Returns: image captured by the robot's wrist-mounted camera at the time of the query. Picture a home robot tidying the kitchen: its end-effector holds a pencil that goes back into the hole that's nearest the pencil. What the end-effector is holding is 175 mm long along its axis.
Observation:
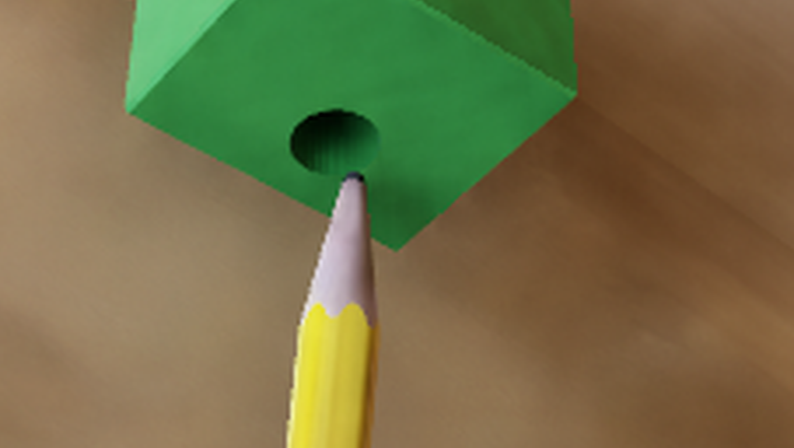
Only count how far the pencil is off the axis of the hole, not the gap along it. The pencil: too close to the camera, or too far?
Too far
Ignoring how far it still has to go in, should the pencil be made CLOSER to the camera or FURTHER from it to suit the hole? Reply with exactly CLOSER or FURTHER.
CLOSER
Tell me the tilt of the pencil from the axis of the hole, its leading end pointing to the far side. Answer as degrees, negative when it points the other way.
-10
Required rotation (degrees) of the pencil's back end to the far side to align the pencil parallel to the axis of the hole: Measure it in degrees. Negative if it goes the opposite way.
-10
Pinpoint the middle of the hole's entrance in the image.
(335, 143)
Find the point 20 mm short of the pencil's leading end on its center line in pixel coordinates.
(333, 363)
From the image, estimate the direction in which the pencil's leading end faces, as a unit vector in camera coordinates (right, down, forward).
[0.08, -0.86, 0.50]
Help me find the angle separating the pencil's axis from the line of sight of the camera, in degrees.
56°
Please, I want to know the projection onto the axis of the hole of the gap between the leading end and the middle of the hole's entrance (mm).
2 mm
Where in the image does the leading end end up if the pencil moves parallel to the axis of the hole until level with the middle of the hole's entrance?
(356, 159)
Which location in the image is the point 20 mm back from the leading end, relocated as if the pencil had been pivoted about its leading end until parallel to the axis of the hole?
(352, 342)
